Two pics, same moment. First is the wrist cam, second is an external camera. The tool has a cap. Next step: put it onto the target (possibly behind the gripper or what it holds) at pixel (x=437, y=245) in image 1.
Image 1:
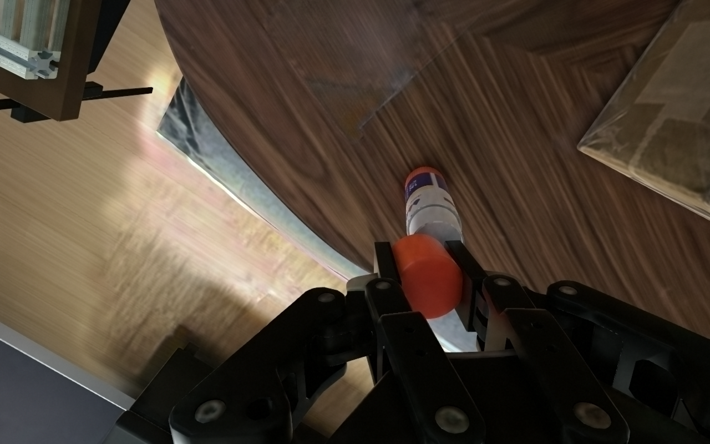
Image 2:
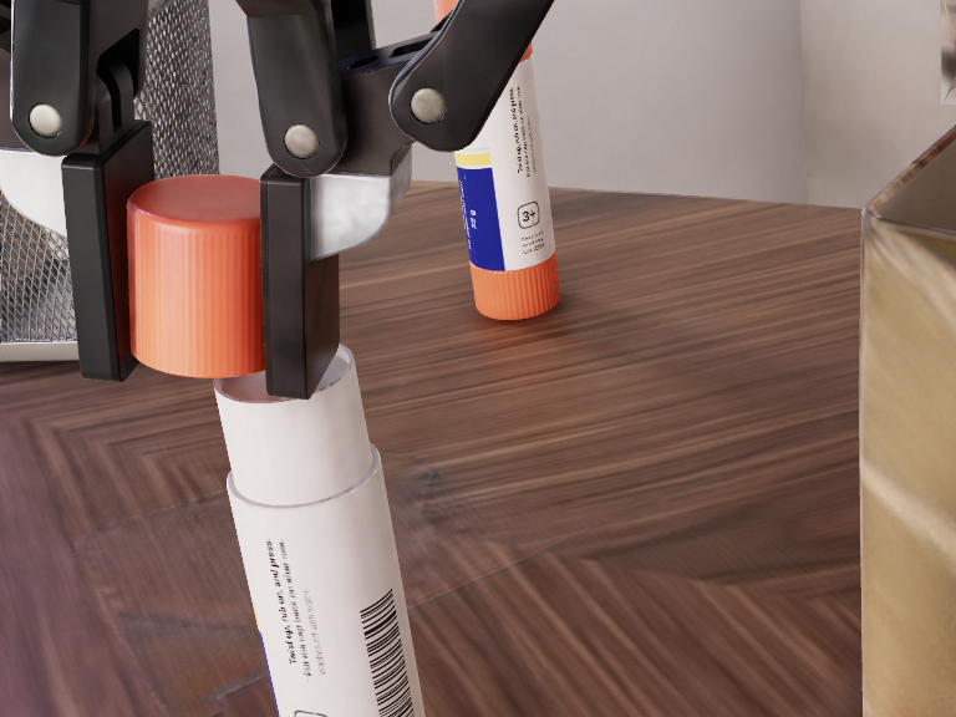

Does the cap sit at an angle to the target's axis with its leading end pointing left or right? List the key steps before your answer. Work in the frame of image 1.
Leading end at [416, 262]
20 mm back along its center line: [427, 282]
If it were straight, that would be at [418, 286]
The difference has a component of 9.2 px right
At about 2.61 px/mm, that's 9.2 / 2.61 = 3.5 mm
Its tail end leans asin(3.5 / 20) = 10° that way, so its leading end points left
=> Left
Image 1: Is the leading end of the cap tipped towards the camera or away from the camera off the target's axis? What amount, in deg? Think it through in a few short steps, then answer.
Leading end at [416, 262]
20 mm back along its center line: [427, 282]
If it were straight, that would be at [418, 286]
The difference has a component of 2.5 px towards the camera
At about 2.27 px/mm, that's 2.5 / 2.27 = 1.1 mm
Its tail end leans asin(1.1 / 20) = 3° that way, so its leading end points away from the camera
=> Away, 3°
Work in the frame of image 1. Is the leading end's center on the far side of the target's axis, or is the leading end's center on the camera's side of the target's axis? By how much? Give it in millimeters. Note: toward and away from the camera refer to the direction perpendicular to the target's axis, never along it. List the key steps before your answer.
Image 1: leading end at [416, 262], target at [437, 245]
Image 2: leading end at [213, 345], target at [283, 369]
Let g be the gap along the axis, d the offset away from image 1's camera, and s the offset to the right in image 1
s ≈ -10.0 mm
In image 1 it looks 5.8 mm out along the axis: 0.42 g + 0.9 d + 0.06 s = 5.8
In image 2 it looks 6.1 mm out along the axis: 0.9 g - 0.42 d - 0.08 s = 6.1
Solving: g = 7.6 mm, d = 3.6 mm
=> Far side, 3.6 mm
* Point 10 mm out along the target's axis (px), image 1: [439, 255]
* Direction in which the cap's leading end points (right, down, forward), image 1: [-0.05, -0.28, 0.96]
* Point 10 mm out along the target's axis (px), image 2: [273, 315]
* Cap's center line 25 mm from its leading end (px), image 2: [211, 199]
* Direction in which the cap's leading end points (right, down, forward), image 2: [-0.05, 0.92, 0.39]
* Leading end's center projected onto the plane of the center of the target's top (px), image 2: [222, 386]
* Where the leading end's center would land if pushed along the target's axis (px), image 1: [415, 255]
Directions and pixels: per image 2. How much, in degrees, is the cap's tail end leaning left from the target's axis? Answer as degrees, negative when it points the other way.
-11
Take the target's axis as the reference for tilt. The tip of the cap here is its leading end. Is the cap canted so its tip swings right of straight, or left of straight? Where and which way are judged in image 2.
Left
